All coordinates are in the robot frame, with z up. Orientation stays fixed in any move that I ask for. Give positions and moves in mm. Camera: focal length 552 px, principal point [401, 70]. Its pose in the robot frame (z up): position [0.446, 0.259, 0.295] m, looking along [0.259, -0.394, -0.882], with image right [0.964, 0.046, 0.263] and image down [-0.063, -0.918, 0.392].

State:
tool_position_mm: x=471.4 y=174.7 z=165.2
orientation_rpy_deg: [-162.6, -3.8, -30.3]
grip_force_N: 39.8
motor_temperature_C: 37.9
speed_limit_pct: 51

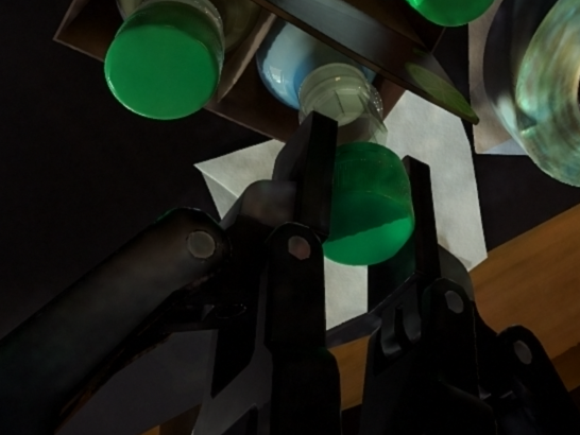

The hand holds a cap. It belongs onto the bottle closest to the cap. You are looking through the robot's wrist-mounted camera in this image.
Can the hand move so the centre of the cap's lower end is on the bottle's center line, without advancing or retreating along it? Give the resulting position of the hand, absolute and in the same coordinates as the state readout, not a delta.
x=471.8 y=178.7 z=165.2
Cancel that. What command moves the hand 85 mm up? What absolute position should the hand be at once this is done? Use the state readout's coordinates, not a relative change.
x=471.4 y=174.7 z=250.2
